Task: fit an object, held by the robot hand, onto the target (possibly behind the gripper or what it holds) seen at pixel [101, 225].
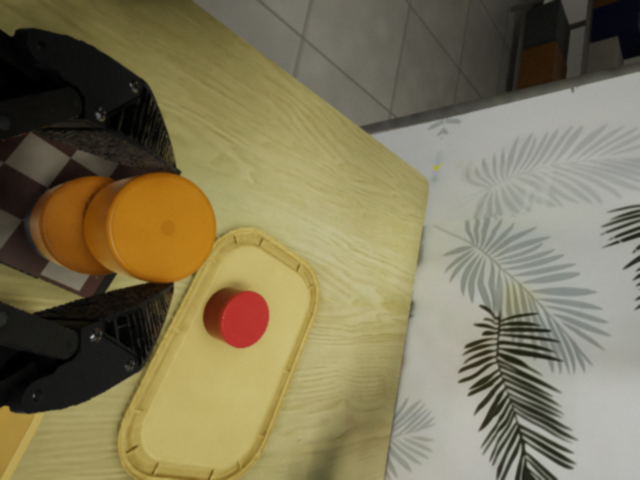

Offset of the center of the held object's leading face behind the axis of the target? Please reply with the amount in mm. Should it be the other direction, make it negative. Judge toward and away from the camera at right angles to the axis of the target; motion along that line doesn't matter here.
15.6
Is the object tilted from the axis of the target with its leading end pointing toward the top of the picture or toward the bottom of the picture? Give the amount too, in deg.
0 degrees
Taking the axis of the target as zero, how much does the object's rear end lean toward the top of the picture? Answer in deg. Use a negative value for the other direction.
0
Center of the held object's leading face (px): (138, 227)
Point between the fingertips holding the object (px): (170, 228)
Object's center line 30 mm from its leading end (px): (162, 228)
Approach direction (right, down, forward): [-0.70, -0.04, 0.71]
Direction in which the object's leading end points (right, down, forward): [-0.72, -0.03, 0.69]
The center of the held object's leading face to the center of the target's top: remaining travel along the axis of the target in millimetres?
Can't tell exactly when looking along the axis: probably 0 to 16 mm. A side view would settle it.
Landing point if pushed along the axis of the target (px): (132, 227)
